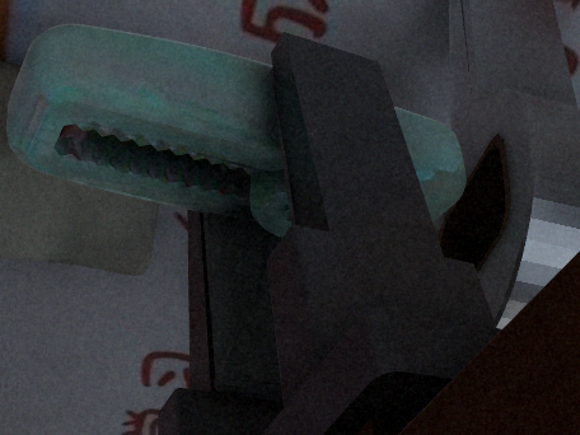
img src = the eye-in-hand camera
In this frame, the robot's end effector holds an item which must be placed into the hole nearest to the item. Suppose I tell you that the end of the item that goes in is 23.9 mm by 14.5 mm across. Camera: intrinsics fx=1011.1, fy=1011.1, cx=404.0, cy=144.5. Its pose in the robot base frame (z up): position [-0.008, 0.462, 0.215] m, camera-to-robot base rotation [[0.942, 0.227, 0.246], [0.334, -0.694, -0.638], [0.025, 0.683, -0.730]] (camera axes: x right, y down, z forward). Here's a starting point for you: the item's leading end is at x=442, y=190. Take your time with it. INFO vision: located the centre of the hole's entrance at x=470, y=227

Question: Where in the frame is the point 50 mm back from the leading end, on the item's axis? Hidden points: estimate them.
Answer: x=155, y=121
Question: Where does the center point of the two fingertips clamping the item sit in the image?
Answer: x=279, y=134
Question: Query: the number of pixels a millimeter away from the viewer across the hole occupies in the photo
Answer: 1.8
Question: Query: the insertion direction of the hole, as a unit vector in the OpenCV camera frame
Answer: [0.94, 0.23, 0.25]
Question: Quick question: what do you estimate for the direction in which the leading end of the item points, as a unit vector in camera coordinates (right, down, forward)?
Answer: [0.86, 0.22, 0.46]
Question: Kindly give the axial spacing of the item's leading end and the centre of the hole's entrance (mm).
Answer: 9 mm
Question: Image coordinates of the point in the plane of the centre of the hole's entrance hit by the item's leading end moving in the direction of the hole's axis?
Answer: x=490, y=201
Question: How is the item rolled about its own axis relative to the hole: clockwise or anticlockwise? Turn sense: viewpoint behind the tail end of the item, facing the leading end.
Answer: Clockwise
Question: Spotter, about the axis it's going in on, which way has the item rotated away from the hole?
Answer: Clockwise
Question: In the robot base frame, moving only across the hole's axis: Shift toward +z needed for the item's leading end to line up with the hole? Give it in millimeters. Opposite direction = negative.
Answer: -2
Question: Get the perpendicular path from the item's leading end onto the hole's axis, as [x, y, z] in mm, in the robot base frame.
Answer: [0.0, -9.0, -1.9]
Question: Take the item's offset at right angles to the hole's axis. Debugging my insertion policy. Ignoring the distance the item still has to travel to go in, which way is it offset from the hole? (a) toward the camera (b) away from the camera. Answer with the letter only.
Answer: a
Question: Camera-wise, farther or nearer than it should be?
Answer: Nearer
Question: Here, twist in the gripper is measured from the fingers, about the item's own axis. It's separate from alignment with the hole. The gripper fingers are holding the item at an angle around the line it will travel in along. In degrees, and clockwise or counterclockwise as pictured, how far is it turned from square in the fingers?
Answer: 11 degrees, clockwise
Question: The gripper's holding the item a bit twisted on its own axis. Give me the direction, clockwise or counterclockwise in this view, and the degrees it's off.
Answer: Clockwise, 11°
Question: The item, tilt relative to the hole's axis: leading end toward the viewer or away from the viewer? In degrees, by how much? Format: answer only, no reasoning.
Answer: Away, 13°
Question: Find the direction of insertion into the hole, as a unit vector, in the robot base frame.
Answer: [1.00, 0.00, 0.00]
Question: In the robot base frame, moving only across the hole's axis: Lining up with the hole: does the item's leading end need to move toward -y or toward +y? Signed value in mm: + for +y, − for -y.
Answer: -9
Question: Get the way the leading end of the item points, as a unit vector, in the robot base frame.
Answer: [0.97, -0.16, -0.16]
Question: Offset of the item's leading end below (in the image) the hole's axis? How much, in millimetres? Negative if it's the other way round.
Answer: -5
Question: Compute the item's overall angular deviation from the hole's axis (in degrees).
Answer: 13°
